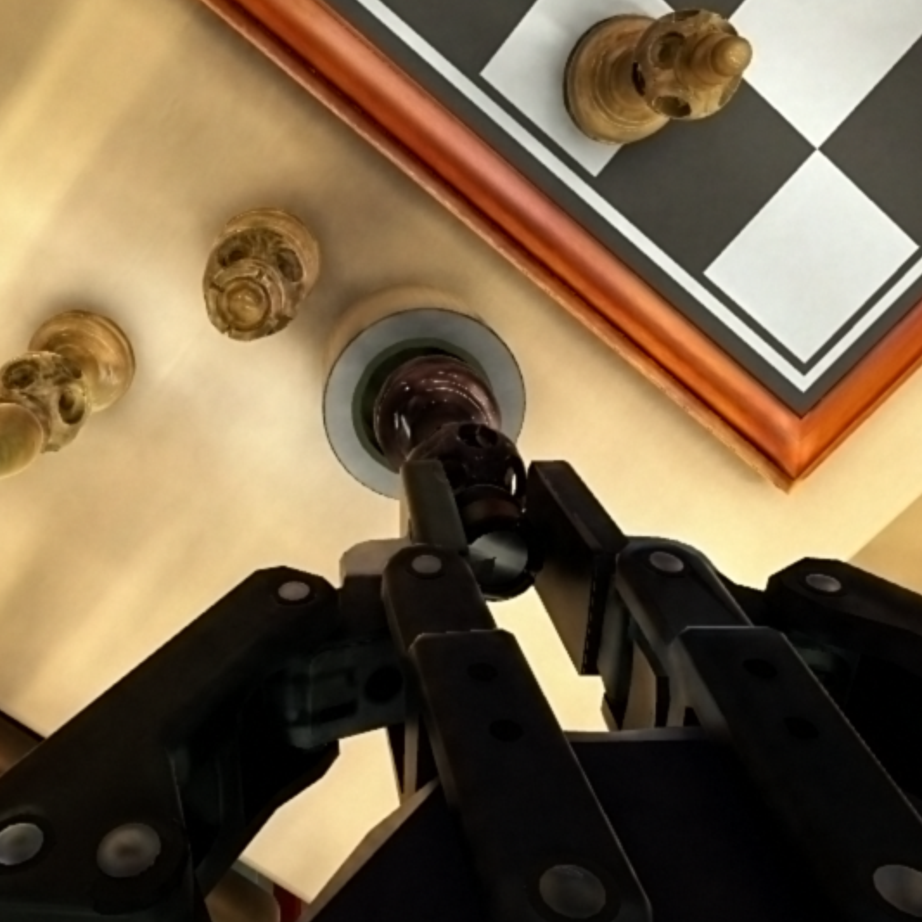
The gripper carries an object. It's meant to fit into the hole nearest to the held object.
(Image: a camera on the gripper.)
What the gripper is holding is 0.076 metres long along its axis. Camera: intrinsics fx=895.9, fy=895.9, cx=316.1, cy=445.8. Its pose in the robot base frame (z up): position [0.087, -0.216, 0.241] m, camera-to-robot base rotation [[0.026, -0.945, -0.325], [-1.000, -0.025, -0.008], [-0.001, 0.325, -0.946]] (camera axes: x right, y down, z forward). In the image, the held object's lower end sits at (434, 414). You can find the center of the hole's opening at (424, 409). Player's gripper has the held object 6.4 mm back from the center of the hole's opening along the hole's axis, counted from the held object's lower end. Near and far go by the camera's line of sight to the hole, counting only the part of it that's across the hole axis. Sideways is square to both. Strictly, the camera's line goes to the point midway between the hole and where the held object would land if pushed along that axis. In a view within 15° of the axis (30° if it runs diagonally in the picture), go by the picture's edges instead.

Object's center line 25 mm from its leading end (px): (450, 448)
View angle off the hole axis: 18 degrees
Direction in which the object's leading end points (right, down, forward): [-0.02, -0.33, 0.94]
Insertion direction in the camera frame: [0.00, -0.33, 0.95]
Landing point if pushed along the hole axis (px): (431, 407)
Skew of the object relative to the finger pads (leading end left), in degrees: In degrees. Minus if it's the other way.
1
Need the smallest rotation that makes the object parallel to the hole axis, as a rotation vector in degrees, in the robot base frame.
[-1, 0, 0]
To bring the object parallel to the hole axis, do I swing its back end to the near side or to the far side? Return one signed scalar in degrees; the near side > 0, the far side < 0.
1
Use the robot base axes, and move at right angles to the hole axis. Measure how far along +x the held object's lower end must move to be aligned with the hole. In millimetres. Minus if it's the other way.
-1
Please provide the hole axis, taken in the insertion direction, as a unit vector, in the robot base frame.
[0.00, 0.00, -1.00]
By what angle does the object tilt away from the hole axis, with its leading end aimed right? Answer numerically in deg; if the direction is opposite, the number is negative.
-1
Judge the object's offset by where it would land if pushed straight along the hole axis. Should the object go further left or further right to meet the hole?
left
